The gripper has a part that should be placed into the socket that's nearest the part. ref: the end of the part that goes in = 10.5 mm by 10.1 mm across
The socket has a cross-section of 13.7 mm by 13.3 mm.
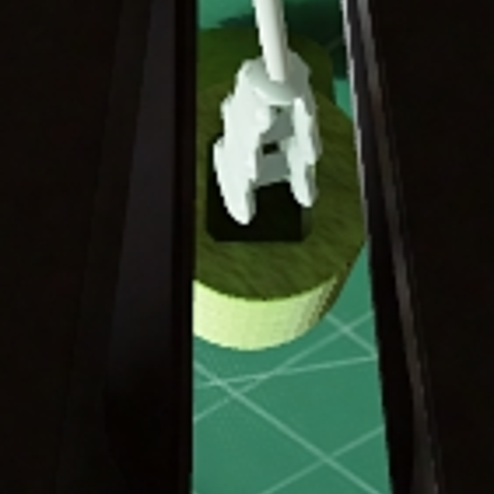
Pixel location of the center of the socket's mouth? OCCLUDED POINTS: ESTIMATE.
(260, 187)
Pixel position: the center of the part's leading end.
(262, 184)
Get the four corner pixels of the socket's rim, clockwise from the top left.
(206, 131), (314, 134), (314, 243), (204, 241)
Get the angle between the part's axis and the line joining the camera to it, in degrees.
22°
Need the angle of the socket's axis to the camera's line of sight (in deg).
14°
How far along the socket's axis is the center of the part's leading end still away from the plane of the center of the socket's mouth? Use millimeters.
Hard to tell from nearly end-on: about 0 to 22 mm. A side view would settle it.
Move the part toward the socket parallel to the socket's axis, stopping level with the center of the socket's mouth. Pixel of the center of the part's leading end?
(259, 203)
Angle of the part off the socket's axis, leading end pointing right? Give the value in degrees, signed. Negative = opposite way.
-3
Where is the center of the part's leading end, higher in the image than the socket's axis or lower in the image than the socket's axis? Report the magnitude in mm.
lower, 2.0 mm
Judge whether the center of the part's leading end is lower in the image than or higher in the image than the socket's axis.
lower
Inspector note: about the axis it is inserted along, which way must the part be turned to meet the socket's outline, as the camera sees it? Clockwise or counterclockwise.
clockwise
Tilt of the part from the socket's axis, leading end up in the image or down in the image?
down
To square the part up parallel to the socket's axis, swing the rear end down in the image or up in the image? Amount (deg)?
down, 8°
